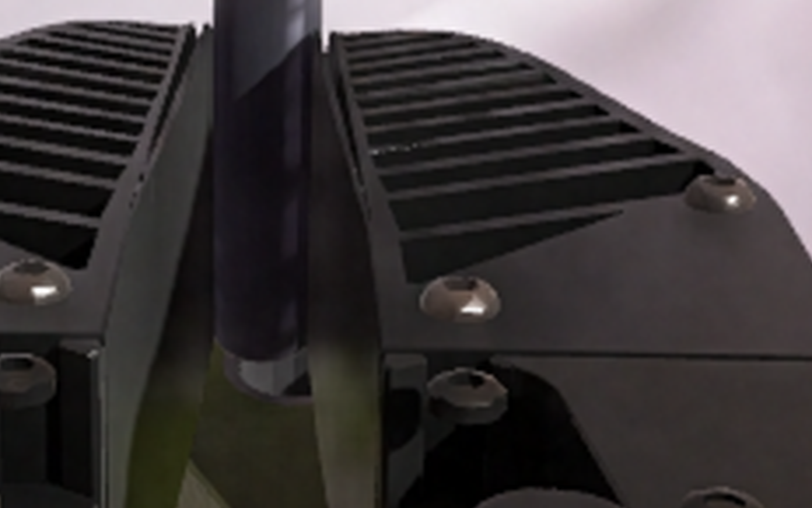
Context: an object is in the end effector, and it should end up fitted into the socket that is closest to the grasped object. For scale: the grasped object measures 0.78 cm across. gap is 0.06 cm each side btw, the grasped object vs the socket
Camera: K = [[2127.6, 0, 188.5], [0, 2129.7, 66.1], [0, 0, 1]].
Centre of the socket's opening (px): [292, 363]
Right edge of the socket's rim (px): [349, 364]
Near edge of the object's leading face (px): [261, 369]
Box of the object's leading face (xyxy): [212, 312, 312, 368]
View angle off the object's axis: 56°
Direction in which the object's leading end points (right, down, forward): [0.00, 0.89, 0.45]
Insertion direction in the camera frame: [0.01, 0.89, 0.46]
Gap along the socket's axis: 0.50 cm
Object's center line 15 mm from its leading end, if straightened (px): [264, 174]
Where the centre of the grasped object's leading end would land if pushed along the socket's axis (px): [261, 391]

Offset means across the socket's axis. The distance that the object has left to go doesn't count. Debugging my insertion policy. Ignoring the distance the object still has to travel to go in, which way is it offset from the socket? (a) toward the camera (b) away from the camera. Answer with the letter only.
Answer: a

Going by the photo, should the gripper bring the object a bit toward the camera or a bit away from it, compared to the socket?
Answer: A bit away from the camera, 4.0 mm.
